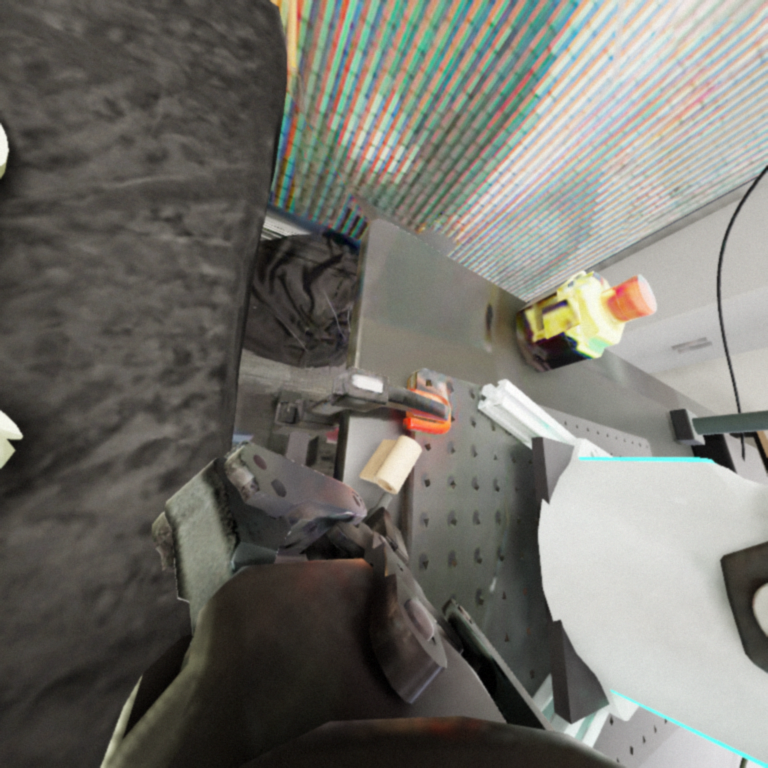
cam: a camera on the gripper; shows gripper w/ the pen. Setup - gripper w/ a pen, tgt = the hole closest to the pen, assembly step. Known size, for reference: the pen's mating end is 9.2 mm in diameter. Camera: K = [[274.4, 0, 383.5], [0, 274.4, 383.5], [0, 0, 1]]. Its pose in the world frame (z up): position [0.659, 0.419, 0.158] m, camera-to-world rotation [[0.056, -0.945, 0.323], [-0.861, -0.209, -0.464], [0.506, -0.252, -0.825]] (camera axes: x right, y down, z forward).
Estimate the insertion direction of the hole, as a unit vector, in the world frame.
[0.83, -0.56, 0.00]
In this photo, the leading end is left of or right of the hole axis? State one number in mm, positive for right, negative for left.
4.4
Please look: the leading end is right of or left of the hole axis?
Right
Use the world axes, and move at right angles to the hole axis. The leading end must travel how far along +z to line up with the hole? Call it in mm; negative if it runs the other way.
-3.6
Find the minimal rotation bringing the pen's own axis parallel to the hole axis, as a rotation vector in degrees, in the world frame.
[-3, -4, 2]
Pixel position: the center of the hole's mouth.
(384, 485)
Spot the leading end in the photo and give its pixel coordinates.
(387, 495)
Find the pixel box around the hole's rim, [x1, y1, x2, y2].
[377, 480, 391, 490]
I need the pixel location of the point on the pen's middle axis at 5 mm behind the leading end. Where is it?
(383, 502)
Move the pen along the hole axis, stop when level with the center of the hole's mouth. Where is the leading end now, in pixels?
(391, 488)
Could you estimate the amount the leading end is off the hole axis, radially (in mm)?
4.7 mm
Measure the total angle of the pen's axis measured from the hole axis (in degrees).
6°
